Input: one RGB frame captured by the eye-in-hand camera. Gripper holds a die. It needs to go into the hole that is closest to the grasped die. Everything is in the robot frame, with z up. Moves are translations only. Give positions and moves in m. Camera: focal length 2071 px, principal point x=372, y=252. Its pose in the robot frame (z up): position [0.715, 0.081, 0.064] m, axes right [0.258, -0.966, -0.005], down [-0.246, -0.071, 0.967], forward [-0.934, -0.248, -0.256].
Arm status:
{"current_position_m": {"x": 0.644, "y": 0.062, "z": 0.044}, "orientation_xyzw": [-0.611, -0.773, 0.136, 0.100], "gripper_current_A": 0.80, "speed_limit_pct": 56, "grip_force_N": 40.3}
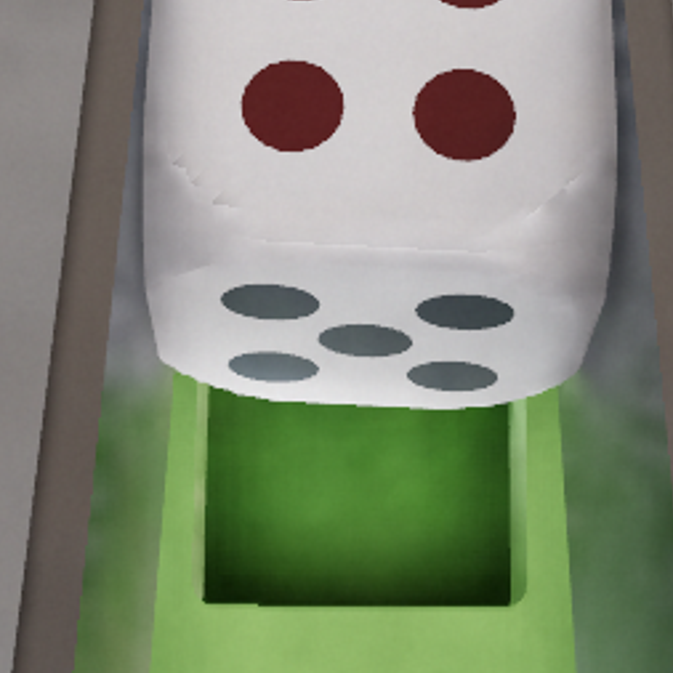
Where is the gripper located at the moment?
{"x": 0.644, "y": 0.062, "z": 0.044}
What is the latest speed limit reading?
56%
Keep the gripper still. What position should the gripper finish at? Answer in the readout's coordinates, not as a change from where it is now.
{"x": 0.644, "y": 0.062, "z": 0.044}
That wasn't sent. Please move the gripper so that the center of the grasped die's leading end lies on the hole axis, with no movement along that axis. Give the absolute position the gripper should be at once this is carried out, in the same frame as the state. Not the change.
{"x": 0.644, "y": 0.062, "z": 0.049}
